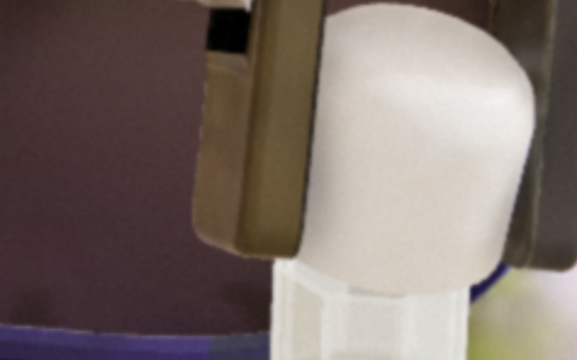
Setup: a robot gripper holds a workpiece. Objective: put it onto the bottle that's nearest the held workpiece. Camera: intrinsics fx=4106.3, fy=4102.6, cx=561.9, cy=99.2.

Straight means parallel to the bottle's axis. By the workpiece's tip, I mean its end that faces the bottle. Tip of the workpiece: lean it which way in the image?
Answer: Right
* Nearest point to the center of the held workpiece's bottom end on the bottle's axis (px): (374, 218)
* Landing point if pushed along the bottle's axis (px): (376, 263)
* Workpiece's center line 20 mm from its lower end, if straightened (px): (382, 66)
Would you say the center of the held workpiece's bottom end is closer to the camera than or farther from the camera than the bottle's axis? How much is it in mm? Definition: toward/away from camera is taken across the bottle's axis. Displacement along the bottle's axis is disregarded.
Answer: Closer, 1.9 mm
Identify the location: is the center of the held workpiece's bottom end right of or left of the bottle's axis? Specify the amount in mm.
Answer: Right, 0.4 mm
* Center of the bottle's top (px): (373, 256)
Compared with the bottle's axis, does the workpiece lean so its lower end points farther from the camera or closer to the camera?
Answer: Farther
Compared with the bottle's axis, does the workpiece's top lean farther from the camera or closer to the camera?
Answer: Closer
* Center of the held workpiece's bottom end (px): (377, 226)
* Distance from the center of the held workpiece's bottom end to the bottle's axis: 1.9 mm
